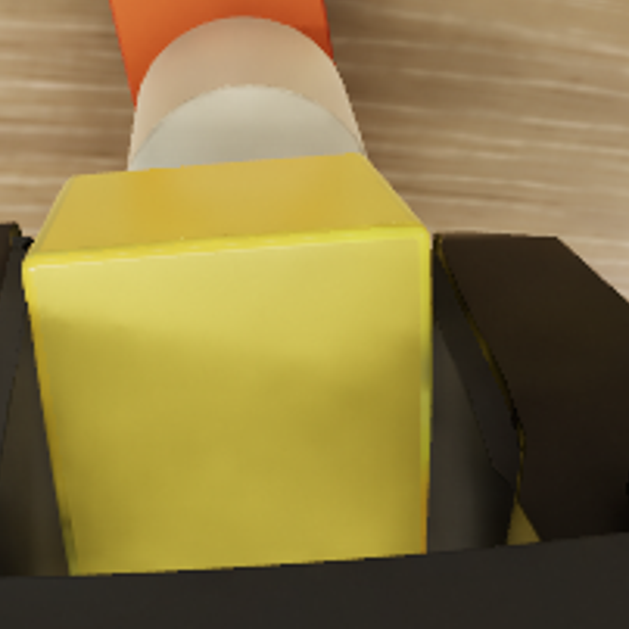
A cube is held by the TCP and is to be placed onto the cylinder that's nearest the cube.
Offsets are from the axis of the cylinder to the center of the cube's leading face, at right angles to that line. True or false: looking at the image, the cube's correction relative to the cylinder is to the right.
True

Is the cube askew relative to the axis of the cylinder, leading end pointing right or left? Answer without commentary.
left

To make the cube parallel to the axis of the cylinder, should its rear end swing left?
yes

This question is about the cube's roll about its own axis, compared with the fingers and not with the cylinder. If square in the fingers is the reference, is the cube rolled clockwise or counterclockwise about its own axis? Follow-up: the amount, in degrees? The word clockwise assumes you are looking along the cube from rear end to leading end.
1.3° counterclockwise

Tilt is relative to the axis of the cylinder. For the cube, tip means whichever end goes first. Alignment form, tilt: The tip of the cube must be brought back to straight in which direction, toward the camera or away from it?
The tip must be brought back 12.4° toward the camera.
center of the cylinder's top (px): [249, 206]
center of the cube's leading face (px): [226, 306]
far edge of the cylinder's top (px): [254, 316]
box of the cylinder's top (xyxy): [122, 87, 375, 316]
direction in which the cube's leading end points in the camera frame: [-0.03, -0.33, 0.94]
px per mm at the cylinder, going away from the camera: 7.7
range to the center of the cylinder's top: 12.5 cm
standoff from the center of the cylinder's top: 21.6 mm
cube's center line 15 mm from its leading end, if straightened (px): [229, 394]
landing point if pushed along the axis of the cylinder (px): [223, 212]
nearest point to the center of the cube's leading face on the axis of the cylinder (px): [257, 300]
